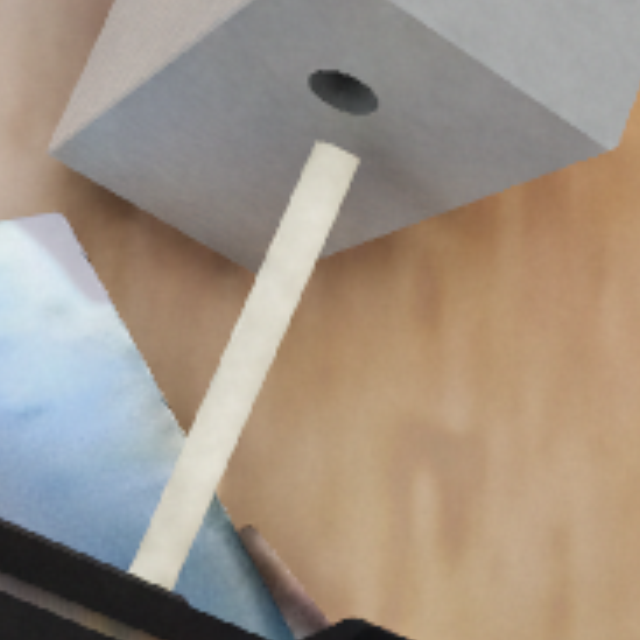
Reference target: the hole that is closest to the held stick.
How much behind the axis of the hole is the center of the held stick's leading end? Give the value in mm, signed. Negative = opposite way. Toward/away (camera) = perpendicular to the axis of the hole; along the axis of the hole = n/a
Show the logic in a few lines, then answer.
Leading end at (337, 151), hole at (343, 92)
Gap along the axis ≈ 2.5 mm
Pushed straight in, it lands at (346, 130)
Its miss has a component of 33.1 px away from the viewer
Scale that way ≈ 4.68 px/mm
Offset = 33.1 / 4.68 = 7.1 mm
Answer: 7.1
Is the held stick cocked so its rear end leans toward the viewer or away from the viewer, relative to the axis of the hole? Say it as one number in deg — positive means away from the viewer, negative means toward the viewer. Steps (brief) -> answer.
If it were straight, the held stick would be seen about 65° from end-on
It's seen about 82° from end-on
Its rear end leans 82 - 65 = 17° away from the viewer, so its leading end points toward the viewer
Answer: 17
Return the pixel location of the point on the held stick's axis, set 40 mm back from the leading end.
(179, 515)
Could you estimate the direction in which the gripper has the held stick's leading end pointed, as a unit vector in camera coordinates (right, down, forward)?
[0.40, -0.91, -0.09]
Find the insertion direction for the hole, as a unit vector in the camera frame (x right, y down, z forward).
[0.37, -0.91, 0.20]
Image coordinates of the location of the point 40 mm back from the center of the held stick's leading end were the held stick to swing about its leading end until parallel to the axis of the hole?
(188, 514)
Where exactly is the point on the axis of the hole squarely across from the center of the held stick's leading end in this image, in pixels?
(334, 115)
